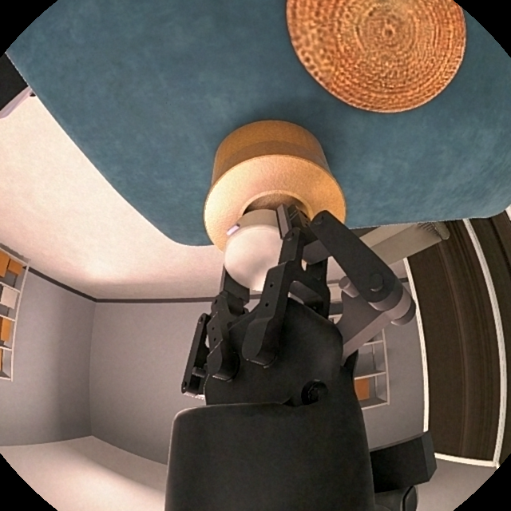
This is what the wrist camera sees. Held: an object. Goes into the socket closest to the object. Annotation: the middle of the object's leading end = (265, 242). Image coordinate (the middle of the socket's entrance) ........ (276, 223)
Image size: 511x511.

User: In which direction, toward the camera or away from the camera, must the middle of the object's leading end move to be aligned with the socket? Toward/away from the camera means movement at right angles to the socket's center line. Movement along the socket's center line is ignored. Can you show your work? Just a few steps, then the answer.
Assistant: Leading end at (265, 242), socket at (276, 223)
Gap along the axis ≈ 14.3 mm
Pushed straight in, it lands at (264, 230)
Its miss has a component of 5.8 px away from the camera
Scale that way ≈ 0.97 px/mm
Offset = 5.8 / 0.97 = 6.0 mm
So: Toward

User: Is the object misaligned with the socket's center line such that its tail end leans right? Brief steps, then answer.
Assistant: Leading end at (265, 242)
20 mm back along its center line: (262, 256)
If it were straight, that would be at (266, 261)
The difference has a component of 2.6 px left
At about 1.43 px/mm, that's 2.6 / 1.43 = 1.8 mm
Its tail end leans asin(1.8 / 20) = 5° that way, so its leading end points right
So: No

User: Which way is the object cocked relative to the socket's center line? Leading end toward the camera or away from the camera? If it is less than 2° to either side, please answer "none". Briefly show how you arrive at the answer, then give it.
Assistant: If it were straight, the object would be seen about 43° from end-on
It's seen about 31° from end-on
Its tail end leans 43 - 31 = 12° toward the camera, so its leading end points away from the camera
So: Away
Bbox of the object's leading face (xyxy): [230, 209, 300, 270]
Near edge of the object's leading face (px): (263, 209)
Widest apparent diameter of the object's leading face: 71 px
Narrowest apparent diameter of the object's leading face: 60 px
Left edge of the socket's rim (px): (241, 226)
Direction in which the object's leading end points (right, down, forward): [0.12, -0.56, 0.82]
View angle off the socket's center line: 38°
